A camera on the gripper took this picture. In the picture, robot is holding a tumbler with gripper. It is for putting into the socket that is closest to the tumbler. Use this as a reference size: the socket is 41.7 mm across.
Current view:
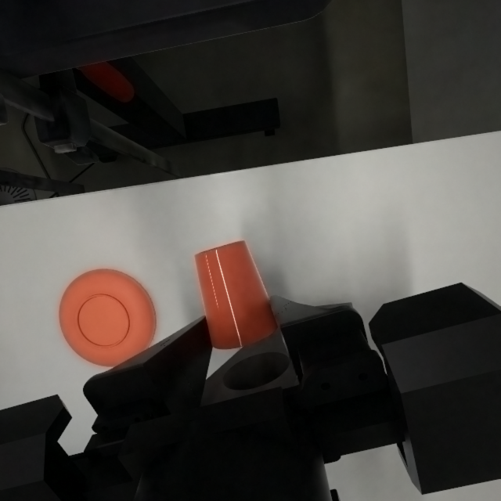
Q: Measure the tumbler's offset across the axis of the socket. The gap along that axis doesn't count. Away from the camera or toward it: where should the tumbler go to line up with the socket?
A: Away from it
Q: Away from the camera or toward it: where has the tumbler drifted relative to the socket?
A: Toward it
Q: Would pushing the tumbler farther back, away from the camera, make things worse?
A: No
